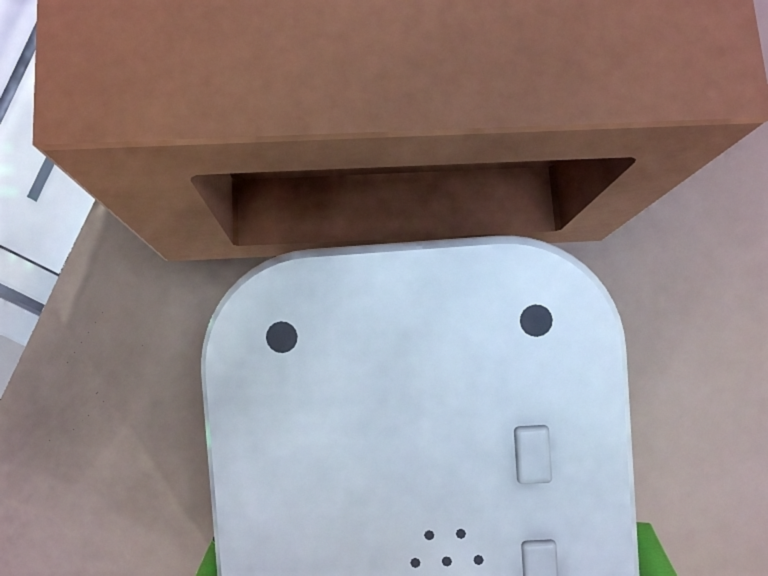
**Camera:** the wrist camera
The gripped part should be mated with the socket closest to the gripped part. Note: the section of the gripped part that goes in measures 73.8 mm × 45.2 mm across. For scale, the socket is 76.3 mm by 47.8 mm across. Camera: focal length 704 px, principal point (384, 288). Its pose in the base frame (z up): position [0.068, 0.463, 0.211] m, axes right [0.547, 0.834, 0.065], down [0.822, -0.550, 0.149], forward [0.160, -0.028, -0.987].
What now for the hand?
Tilt the gripped part's tail end 13° toward the camera, pivoting on its leading end. Turn it 7° clockwise, as seen from its tail end. Shift the gripped part 0.9 mm right and 3.6 mm toward the camera. Then push it straight in.
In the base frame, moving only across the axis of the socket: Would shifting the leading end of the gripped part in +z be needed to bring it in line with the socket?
yes
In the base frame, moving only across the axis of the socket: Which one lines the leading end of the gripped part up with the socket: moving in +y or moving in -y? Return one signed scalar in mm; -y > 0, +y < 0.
-1.1
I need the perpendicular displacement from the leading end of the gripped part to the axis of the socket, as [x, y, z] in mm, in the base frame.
[-0.8, 1.1, 3.5]
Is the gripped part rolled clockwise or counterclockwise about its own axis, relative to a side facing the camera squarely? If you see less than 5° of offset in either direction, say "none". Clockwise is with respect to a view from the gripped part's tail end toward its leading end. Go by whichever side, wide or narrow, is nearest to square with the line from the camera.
none
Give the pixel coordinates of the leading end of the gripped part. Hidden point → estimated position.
(404, 244)
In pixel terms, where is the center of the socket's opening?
(406, 208)
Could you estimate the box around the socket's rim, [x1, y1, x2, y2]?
[186, 156, 641, 246]
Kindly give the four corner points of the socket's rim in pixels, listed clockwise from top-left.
(186, 175), (641, 156), (559, 231), (234, 246)
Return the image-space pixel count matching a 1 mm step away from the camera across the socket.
1.5
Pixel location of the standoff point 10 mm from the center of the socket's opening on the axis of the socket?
(410, 256)
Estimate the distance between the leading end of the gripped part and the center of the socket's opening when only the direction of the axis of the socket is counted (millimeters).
6.6 mm
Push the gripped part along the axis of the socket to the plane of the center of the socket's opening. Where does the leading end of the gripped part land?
(402, 213)
